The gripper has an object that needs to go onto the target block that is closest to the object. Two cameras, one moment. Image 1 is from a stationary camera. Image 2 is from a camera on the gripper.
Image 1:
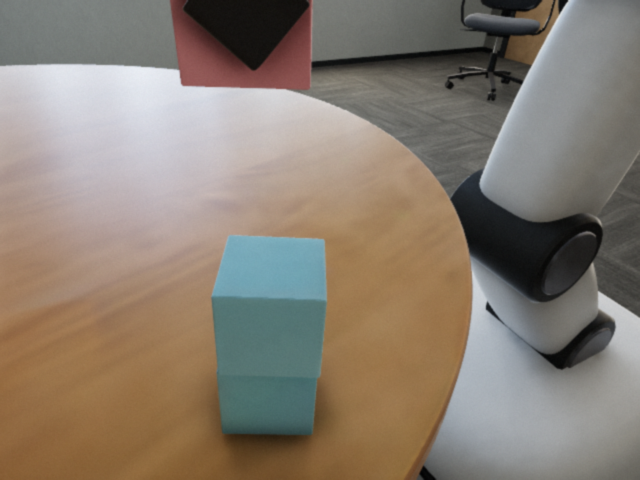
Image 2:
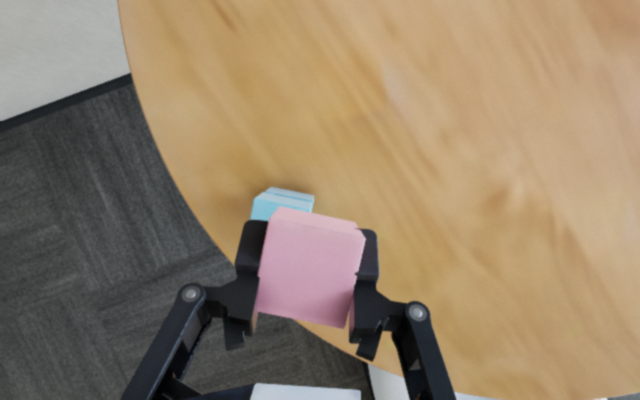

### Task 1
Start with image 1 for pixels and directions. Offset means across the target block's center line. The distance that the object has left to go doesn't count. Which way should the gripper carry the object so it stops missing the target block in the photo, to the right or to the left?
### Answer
It should carry it to the right.
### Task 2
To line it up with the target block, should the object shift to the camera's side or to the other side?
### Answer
the camera's side
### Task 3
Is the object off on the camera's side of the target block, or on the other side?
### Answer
the other side
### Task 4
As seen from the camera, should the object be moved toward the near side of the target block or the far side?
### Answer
near
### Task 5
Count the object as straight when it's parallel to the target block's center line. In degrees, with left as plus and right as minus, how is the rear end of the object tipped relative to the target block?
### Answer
+2°
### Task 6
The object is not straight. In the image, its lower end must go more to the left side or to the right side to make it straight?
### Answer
left
